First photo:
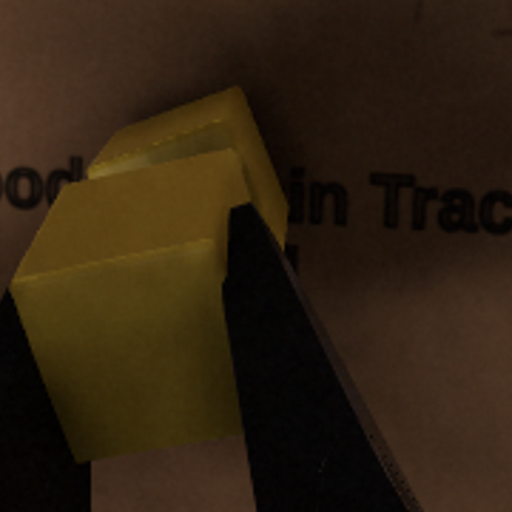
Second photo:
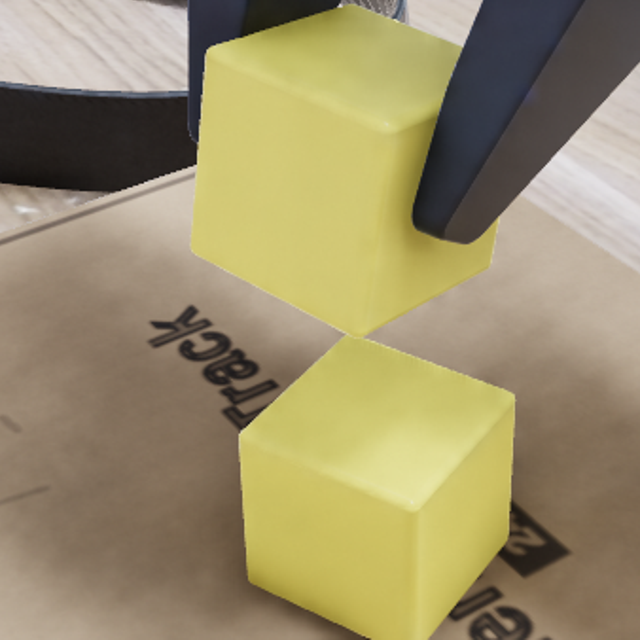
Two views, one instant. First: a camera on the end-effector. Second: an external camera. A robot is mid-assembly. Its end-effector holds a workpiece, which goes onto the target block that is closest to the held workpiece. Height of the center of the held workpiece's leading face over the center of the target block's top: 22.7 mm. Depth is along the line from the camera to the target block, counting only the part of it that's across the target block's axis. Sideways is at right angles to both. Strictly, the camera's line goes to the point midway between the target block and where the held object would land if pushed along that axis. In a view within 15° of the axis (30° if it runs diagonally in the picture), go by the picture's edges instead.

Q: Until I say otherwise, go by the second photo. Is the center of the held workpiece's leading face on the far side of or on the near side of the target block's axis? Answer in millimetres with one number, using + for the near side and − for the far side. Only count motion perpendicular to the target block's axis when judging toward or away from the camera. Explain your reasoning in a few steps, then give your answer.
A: The second photo: leading end at (341, 262), target block at (378, 411)
The first photo: leading end at (173, 245), target block at (183, 215)
Let g be the gap along the axis, d the offset away from the second photo's camera, and s the offset to the right in the second photo
s ≈ -4.2 mm
In the second photo it looks 17.2 mm out along the axis: 0.78 g + 0.63 d + 0.01 s = 17.2
In the first photo it looks 0.2 mm across the axis (right is positive): 0.97 d - 0.23 s = 0.2
Solving: g = 22.7 mm, d = -0.8 mm
So: 0.8
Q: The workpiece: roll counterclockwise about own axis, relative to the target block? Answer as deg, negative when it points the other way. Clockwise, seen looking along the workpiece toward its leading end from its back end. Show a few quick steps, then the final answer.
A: Across its leading end, its midline runs from (259, 221) to (429, 305)
Matched to the target block, that would run from (252, 225) to (436, 301)
So it's rolled about 7° clockwise
So: -7
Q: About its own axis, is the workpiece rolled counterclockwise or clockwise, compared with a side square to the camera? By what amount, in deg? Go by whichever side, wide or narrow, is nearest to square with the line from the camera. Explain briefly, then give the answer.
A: Across its leading end, its midline runs from (259, 221) to (429, 305)
Square to the camera, that would run from (232, 247) to (450, 276)
So it's rolled about 36° clockwise
So: 36° clockwise
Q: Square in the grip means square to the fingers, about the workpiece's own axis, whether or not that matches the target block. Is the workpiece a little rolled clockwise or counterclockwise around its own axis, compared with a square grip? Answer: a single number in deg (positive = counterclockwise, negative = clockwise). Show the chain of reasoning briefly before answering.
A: Across its leading end, its midline runs from (259, 221) to (429, 305)
Square in the fingers, that would run from (252, 225) to (435, 301)
So it's rolled about 6° clockwise
So: -6
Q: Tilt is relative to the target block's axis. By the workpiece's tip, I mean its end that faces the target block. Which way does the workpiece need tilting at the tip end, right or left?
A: Right
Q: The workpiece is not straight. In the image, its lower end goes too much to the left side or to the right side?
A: left
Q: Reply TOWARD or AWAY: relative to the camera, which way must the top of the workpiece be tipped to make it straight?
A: TOWARD
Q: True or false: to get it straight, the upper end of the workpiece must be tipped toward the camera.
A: True
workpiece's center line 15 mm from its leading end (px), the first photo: (155, 307)
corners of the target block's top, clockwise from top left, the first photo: (82, 169), (227, 116), (285, 262), (140, 312)
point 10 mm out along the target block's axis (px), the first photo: (174, 238)
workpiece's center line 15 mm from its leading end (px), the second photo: (356, 144)
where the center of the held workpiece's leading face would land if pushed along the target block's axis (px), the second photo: (344, 416)
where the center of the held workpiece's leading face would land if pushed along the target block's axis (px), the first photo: (194, 193)
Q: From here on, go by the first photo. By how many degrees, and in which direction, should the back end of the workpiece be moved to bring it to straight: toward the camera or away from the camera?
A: 9°, toward the camera
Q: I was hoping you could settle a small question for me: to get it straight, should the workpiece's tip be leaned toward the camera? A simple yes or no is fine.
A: No
